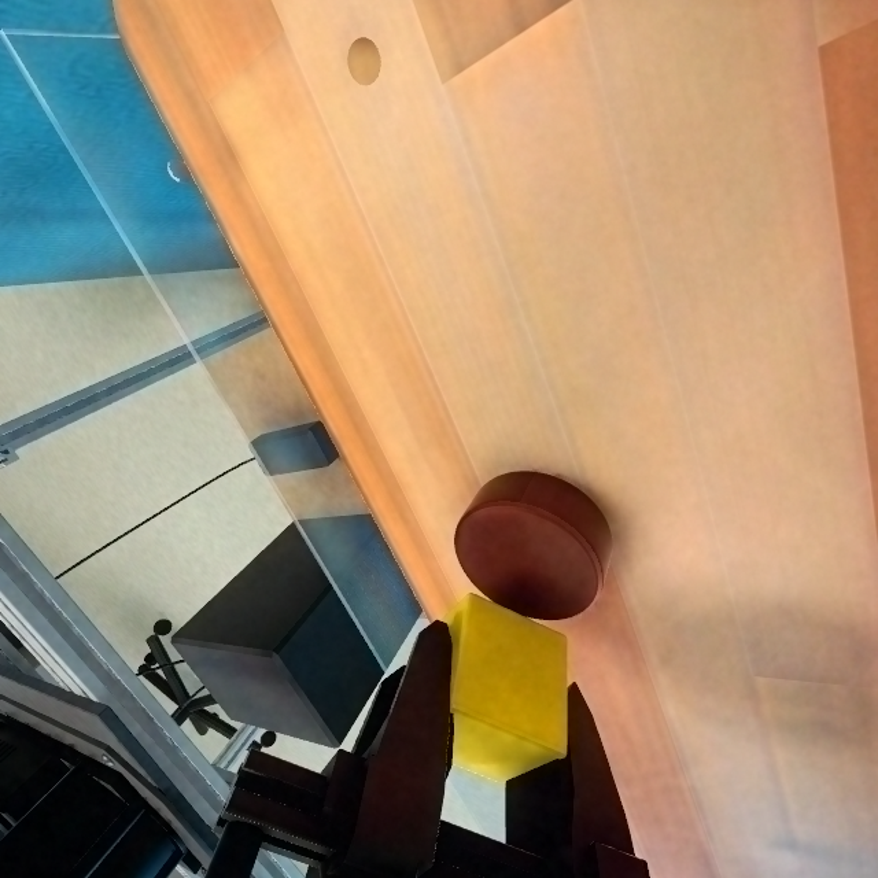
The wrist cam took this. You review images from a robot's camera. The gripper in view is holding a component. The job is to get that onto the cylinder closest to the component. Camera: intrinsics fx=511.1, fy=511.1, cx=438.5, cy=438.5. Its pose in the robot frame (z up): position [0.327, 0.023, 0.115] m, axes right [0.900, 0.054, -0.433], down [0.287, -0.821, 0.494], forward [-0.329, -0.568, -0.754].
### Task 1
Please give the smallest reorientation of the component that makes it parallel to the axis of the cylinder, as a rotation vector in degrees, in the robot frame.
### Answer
[-6, -15, 0]

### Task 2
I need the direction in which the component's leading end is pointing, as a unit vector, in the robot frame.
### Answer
[-0.25, 0.10, -0.96]

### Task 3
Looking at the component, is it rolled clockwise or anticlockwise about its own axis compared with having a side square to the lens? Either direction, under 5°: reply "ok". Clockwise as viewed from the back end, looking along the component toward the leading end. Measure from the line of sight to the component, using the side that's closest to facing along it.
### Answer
clockwise

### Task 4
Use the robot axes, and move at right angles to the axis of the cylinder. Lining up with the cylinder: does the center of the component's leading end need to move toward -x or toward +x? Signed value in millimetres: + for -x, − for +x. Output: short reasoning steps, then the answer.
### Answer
Move to the right ≈ -0.3 mm, along [0.99, -0.14, 0.00]
Move further from the camera ≈ -17.0 mm, along [-0.14, -0.99, 0.00]
x: -0.3 × 0.99 + -17.0 × -0.14 = 2.1 mm
Answer: -2.1

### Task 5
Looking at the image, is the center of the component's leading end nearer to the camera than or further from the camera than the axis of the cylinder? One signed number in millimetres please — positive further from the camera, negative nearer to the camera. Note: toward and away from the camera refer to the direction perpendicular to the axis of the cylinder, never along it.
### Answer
17.0

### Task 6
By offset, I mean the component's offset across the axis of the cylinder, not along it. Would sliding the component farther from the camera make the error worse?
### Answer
Yes

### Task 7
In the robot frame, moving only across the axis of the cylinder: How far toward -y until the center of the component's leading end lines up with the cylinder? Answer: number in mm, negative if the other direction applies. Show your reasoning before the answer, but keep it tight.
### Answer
Move to the right ≈ -0.3 mm, along [0.99, -0.14, 0.00]
Move further from the camera ≈ -17.0 mm, along [-0.14, -0.99, 0.00]
y: -0.3 × -0.14 + -17.0 × -0.99 = 16.9 mm
Answer: -16.9

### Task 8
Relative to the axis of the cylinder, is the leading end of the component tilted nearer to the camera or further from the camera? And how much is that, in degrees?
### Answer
nearer, 4°

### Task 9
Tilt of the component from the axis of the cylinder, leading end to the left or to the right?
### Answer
left

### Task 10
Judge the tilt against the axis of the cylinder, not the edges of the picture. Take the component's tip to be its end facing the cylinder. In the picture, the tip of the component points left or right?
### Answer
left

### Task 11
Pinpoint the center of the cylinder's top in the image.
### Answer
[522, 566]

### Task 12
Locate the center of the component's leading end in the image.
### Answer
[492, 634]

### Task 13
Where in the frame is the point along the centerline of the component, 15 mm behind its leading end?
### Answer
[486, 689]

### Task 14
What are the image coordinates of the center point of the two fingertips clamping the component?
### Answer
[485, 673]

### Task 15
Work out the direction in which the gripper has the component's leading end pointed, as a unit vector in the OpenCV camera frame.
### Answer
[0.19, -0.63, 0.76]

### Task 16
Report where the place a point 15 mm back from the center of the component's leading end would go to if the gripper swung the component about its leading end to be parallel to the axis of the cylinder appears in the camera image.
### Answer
[471, 681]

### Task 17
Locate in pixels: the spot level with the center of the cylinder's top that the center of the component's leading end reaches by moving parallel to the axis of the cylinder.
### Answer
[507, 603]
